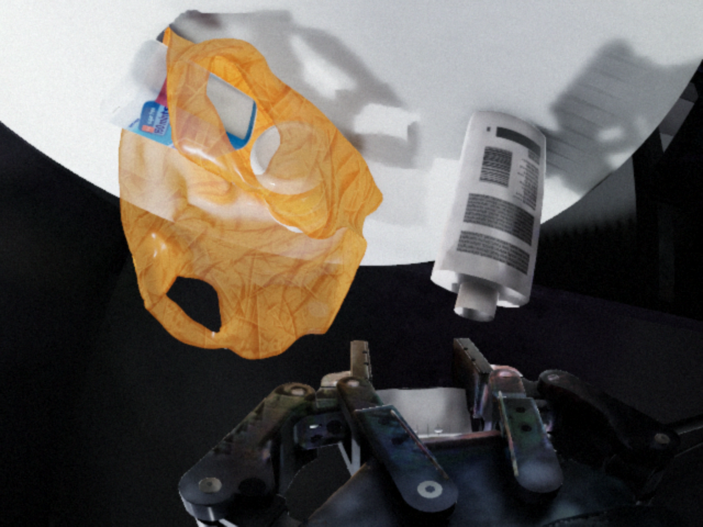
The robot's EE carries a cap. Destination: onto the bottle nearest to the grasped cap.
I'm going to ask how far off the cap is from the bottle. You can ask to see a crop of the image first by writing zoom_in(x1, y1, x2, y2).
zoom_in(360, 260, 570, 470)
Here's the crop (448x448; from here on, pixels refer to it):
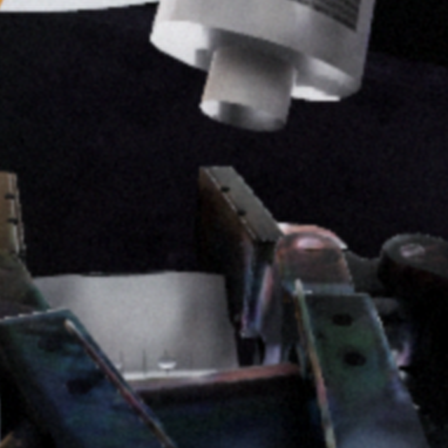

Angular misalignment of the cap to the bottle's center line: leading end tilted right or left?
Left

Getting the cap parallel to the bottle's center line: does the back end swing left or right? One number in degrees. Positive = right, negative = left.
-21

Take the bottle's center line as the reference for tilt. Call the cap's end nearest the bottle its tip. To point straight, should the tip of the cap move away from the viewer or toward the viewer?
toward

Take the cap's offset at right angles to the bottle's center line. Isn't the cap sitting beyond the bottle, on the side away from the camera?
Yes
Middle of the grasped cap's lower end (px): (115, 291)
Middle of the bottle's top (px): (242, 117)
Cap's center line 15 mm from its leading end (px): (119, 362)
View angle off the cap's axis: 75°
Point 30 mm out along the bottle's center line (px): (203, 259)
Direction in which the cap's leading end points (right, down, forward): [0.01, -0.80, 0.59]
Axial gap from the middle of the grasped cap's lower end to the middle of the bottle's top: 40.7 mm
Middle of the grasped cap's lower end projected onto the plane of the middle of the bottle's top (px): (171, 107)
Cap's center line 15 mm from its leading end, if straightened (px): (92, 360)
